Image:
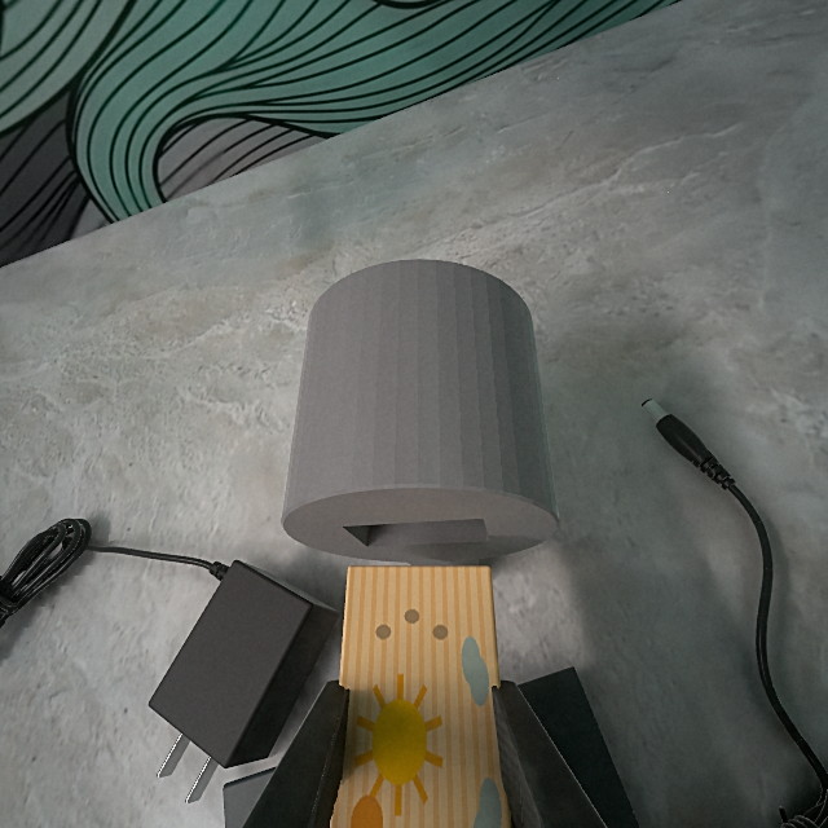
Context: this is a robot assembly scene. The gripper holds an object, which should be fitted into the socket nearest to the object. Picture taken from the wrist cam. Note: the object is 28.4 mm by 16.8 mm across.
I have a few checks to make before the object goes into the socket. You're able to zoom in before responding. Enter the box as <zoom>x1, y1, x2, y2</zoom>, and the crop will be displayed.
<zoom>200, 358, 670, 828</zoom>
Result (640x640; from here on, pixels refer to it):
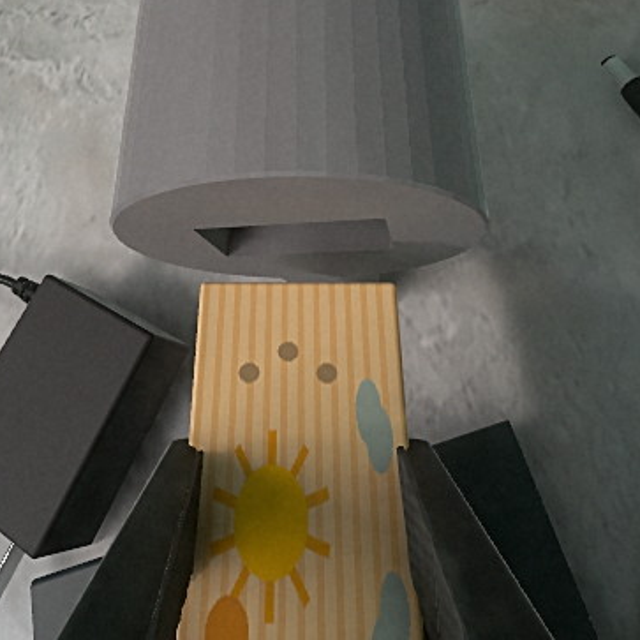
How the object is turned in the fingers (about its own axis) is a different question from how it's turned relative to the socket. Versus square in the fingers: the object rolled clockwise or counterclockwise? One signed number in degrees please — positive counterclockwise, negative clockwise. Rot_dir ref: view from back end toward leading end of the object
1
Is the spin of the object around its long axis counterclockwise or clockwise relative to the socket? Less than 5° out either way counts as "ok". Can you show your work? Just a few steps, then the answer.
Across its leading end, its midline runs from (206, 296) to (390, 297)
Matched to the socket, that would run from (210, 301) to (390, 291)
So it's rolled about 12° clockwise
=> Clockwise
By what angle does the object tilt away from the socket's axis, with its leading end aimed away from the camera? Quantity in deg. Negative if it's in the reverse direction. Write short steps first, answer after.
If it were straight, the object would be seen about 80° from end-on
It's seen about 75° from end-on
Its back end leans 80 - 75 = 5° toward the camera, so its leading end points away from the camera
=> 5
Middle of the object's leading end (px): (298, 296)
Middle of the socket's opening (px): (298, 239)
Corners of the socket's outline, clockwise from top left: (192, 229), (385, 218), (395, 248), (227, 257)
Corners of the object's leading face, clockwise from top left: (200, 281), (396, 281), (384, 310), (212, 310)
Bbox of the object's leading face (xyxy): [200, 281, 396, 310]
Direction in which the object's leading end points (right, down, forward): [0.01, -0.84, 0.54]
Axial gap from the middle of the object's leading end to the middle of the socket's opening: 9.0 mm
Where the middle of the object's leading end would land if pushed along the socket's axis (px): (298, 239)
